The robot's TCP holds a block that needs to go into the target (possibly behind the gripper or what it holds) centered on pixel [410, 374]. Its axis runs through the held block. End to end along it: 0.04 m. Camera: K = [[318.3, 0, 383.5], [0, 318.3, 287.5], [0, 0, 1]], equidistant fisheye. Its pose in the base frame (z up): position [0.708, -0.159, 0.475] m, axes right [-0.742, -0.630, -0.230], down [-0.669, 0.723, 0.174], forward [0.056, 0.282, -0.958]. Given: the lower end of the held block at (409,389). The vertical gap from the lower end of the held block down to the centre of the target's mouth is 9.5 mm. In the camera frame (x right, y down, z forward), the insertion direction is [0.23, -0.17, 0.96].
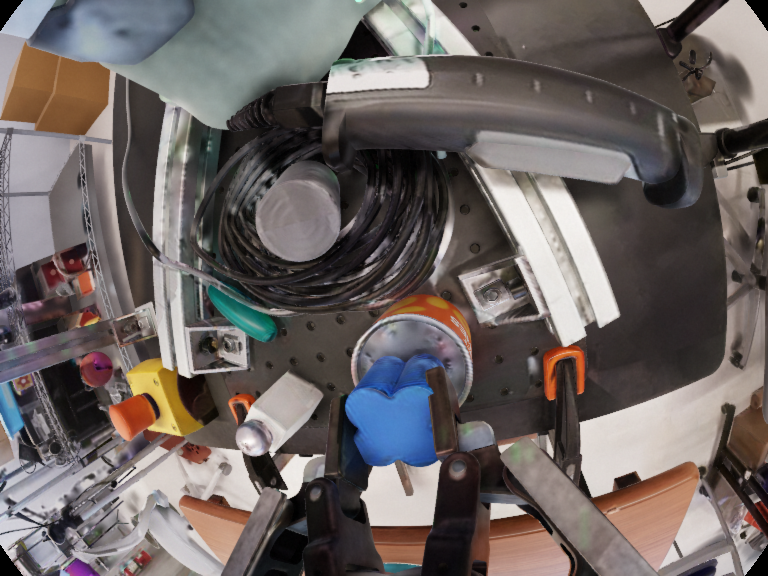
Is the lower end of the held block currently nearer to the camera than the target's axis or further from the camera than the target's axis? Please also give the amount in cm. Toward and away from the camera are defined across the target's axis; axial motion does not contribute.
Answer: further, 0.3 cm

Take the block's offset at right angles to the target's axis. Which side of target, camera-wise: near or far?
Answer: Far.

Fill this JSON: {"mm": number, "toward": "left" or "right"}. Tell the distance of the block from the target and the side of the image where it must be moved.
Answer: {"mm": 2, "toward": "left"}

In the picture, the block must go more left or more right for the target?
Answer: More left

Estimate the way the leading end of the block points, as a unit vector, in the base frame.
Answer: [-0.04, 0.07, -1.00]

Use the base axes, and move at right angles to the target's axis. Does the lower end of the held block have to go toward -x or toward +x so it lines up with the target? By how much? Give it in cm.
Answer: +x, 0.3 cm

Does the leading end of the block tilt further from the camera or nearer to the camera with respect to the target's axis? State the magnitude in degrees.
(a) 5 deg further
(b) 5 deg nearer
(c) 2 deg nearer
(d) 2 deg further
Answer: a

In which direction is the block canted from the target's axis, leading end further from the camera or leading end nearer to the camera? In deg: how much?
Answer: further, 5 deg

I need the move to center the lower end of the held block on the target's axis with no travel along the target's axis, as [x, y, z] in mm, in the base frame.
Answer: [3.4, -2.3, 0.0]
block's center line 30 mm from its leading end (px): (398,417)
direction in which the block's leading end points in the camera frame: [0.21, -0.09, 0.97]
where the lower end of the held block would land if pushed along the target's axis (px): (411,381)
